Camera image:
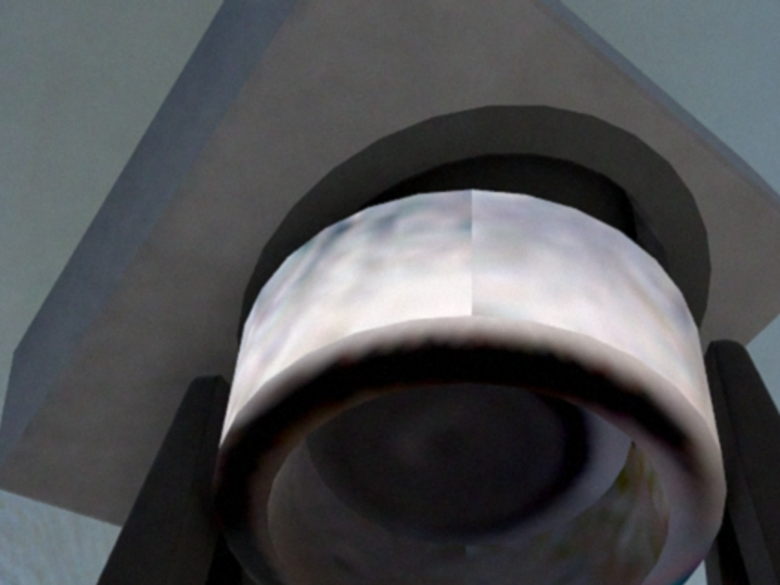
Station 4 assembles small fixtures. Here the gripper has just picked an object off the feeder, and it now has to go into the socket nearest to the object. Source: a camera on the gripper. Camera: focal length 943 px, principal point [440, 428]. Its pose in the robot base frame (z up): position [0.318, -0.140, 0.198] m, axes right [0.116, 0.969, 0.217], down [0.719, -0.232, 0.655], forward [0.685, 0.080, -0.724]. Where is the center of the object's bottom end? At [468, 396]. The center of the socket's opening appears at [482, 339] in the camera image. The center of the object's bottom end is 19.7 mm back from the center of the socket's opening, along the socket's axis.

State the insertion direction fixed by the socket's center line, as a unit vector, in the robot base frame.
[0.00, 0.00, -1.00]
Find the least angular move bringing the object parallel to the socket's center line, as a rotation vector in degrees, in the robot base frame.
[-14, 1, 0]
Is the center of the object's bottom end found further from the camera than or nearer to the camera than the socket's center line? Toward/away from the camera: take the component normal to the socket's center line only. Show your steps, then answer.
Leading end at [468, 396], socket at [482, 339]
Gap along the axis ≈ 19.7 mm
Pushed straight in, it lands at [434, 305]
Its miss has a component of 49.9 px nearer to the camera
Scale that way ≈ 5.67 px/mm
Offset = 49.9 / 5.67 = 8.8 mm
=> Nearer
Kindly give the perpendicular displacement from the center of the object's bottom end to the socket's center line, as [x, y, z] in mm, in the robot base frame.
[7.7, 6.2, 0.0]
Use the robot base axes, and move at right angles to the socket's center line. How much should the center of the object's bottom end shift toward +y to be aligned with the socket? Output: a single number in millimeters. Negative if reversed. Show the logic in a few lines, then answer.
Move to the right ≈ 4.5 mm, along [-0.20, 0.98, 0.00]
Move further from the camera ≈ 8.8 mm, along [0.98, 0.20, 0.00]
y: 4.5 × 0.98 + 8.8 × 0.2 = 6.2 mm
=> 6.2
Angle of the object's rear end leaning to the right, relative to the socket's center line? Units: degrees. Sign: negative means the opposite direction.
-14
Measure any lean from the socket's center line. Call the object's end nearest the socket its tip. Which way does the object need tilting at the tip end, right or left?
Left
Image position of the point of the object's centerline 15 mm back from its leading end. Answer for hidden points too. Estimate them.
[467, 486]
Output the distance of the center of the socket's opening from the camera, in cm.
13.5 cm
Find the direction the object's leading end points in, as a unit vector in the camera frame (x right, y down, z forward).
[0.03, -0.69, 0.73]
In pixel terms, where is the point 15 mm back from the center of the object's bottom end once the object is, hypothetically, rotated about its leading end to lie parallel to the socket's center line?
[501, 482]
